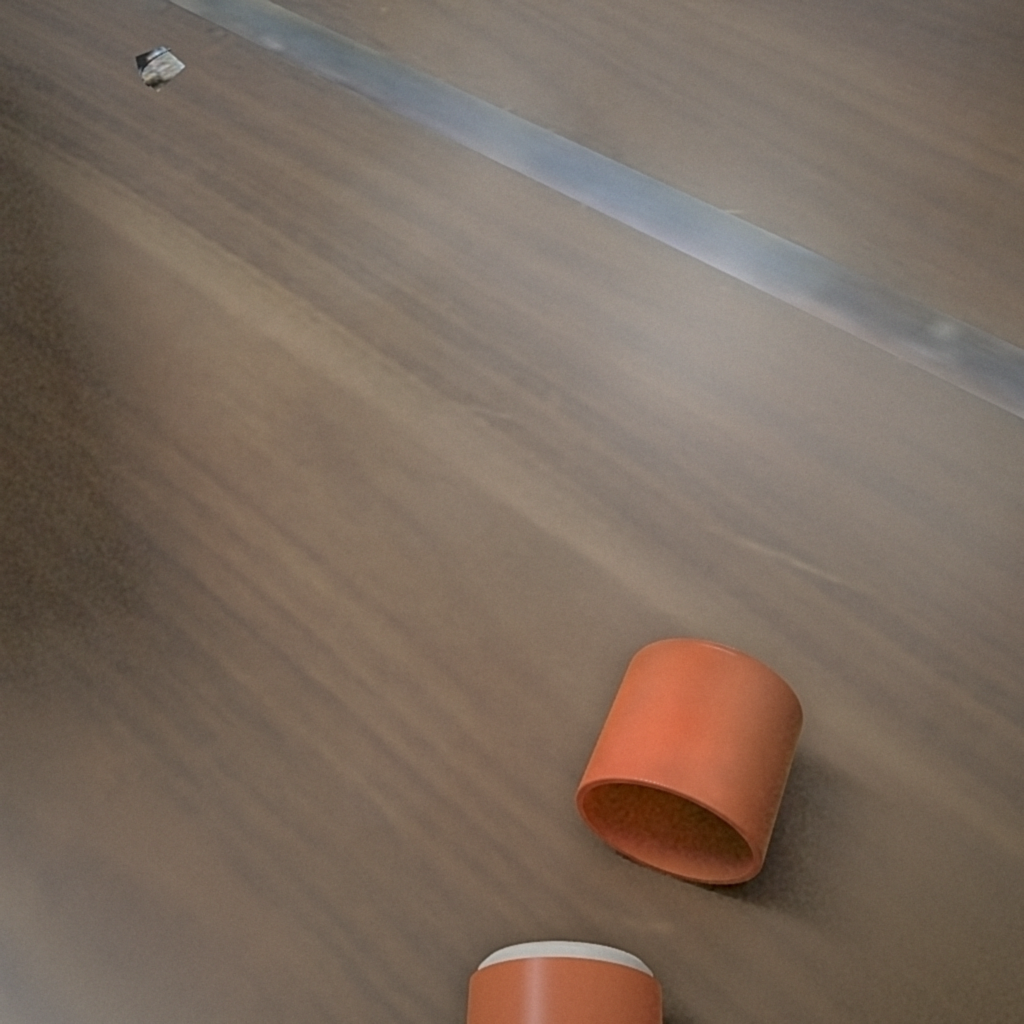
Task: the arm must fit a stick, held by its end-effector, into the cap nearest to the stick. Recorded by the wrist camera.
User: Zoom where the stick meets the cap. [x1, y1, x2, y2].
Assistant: [430, 634, 820, 1024]
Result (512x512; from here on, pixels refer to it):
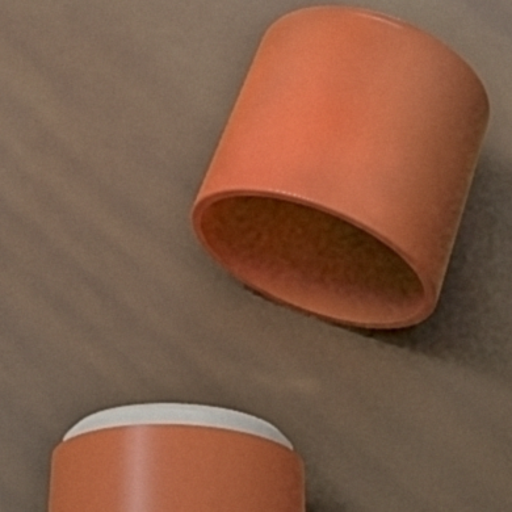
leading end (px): x=177, y=437
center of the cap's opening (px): x=310, y=261
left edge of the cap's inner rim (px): x=200, y=216
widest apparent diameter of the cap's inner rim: 239 px
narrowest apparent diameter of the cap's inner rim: 97 px
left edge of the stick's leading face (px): x=63, y=430
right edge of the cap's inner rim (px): x=423, y=308
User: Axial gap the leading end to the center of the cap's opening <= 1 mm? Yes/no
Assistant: no
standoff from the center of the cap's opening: 22.6 mm
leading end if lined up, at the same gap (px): x=239, y=463
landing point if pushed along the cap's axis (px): x=252, y=239
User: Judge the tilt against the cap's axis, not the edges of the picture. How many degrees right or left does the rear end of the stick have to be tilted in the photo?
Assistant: 20° left.
